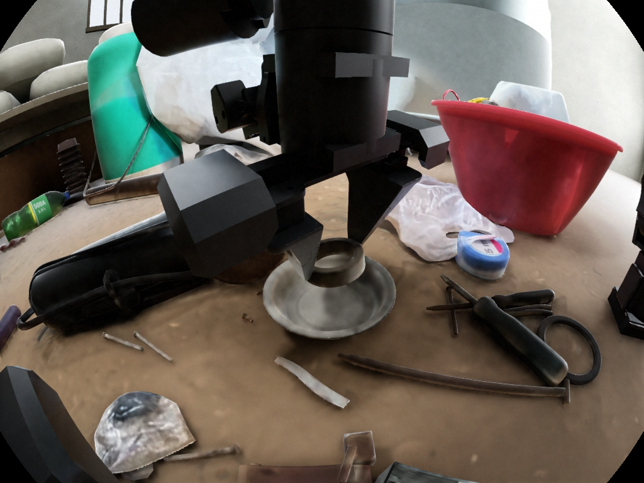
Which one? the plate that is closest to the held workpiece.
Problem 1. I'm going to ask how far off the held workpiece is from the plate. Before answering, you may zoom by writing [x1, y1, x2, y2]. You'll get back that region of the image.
[160, 150, 420, 410]
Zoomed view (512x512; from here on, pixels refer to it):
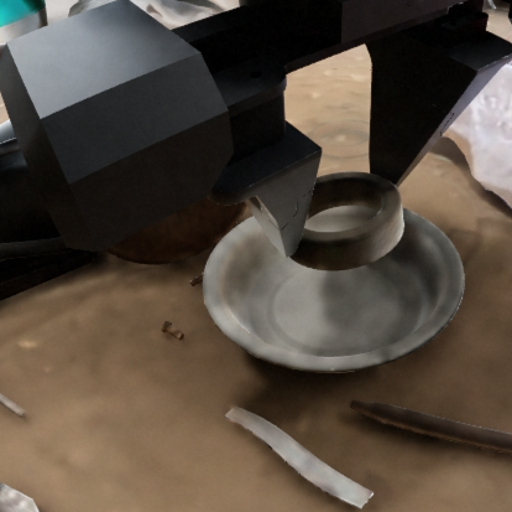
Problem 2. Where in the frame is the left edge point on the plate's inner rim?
(212, 267)
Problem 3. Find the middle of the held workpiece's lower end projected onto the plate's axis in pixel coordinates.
(331, 245)
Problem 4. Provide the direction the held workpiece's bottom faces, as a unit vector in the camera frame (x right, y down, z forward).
[0.17, 0.85, 0.49]
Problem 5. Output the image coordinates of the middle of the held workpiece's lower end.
(342, 231)
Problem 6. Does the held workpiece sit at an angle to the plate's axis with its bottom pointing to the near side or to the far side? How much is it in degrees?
near side, 0.2 degrees
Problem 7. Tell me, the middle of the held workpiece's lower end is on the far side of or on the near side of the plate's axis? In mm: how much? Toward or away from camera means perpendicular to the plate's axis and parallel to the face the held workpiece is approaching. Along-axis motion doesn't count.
far side, 8.6 mm
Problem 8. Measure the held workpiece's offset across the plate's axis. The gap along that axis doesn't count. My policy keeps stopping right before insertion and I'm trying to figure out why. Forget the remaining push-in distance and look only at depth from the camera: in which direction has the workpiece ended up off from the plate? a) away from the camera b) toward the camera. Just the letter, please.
a
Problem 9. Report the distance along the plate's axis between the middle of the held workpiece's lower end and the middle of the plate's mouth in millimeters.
10.3 mm
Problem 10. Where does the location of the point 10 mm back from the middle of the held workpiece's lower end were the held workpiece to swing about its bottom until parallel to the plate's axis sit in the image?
(342, 210)
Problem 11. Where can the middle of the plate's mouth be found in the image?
(332, 265)
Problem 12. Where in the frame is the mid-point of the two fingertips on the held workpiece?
(334, 219)
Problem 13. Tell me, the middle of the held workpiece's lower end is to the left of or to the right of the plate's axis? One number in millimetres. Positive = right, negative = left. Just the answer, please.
4.3
